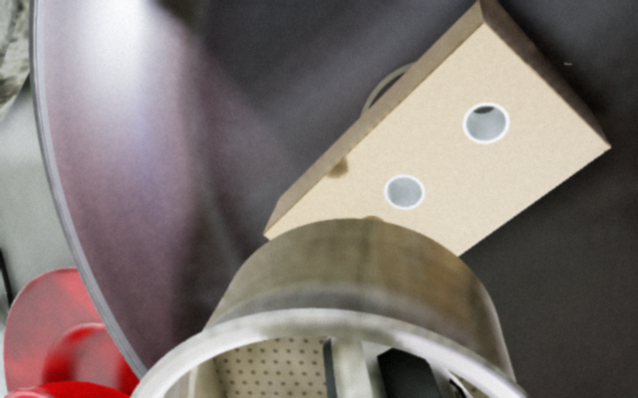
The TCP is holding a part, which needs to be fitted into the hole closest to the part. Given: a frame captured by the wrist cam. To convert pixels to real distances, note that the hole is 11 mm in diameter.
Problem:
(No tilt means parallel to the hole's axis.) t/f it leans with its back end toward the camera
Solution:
true
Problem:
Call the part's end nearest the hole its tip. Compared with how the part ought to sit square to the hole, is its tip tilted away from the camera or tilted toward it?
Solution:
Away from the camera
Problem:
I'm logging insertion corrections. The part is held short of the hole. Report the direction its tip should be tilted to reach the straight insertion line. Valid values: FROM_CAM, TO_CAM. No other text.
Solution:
TO_CAM
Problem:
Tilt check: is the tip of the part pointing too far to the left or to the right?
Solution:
left
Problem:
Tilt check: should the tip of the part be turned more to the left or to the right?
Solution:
right
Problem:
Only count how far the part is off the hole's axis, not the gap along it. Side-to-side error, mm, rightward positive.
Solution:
-8.0 mm
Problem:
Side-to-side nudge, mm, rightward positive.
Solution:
8.0 mm
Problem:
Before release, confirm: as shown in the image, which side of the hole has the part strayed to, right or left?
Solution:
Left
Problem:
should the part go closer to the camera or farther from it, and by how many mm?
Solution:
closer to the camera, 6.3 mm
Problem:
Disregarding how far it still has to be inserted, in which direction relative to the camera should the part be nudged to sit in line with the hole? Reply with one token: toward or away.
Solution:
toward
